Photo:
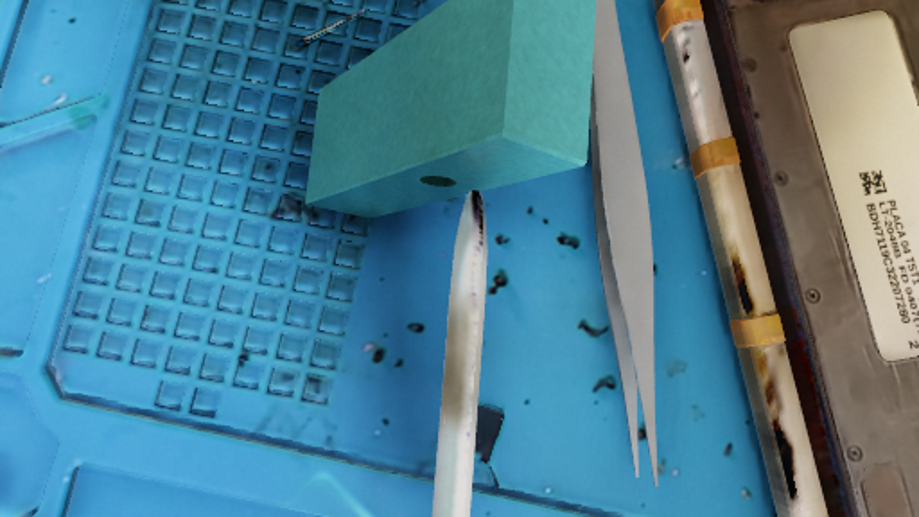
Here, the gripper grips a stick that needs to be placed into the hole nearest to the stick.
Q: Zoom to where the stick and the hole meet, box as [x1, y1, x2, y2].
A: [370, 160, 560, 350]
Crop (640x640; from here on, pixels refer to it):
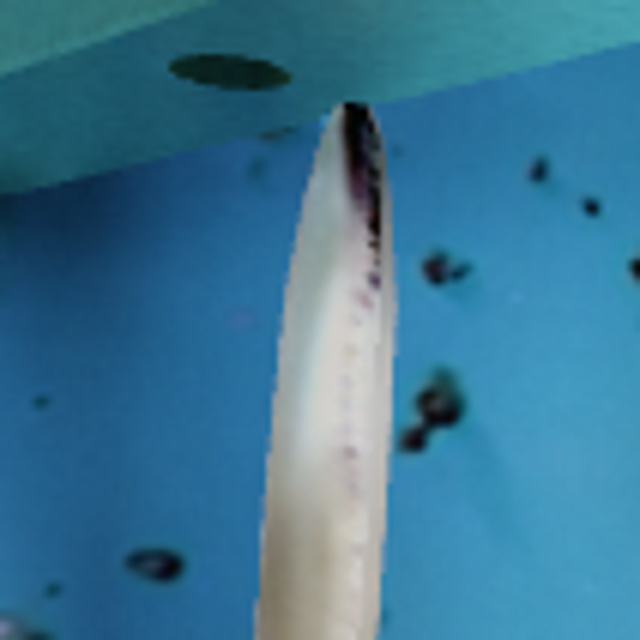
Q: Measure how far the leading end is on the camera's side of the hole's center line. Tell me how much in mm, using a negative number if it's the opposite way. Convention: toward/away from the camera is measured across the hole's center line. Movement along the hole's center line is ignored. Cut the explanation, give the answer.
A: 4
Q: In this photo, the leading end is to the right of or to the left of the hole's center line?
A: right
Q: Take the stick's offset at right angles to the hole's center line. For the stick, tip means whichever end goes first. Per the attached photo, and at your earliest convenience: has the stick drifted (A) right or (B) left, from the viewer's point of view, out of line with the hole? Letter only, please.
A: A
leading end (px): [354, 107]
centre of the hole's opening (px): [230, 72]
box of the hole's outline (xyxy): [168, 54, 292, 89]
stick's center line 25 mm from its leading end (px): [317, 593]
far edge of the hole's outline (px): [231, 89]
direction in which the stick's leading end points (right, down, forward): [0.08, -0.99, 0.14]
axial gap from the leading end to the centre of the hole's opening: 2 mm
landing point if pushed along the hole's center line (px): [358, 66]
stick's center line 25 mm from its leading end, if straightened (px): [313, 593]
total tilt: 0°
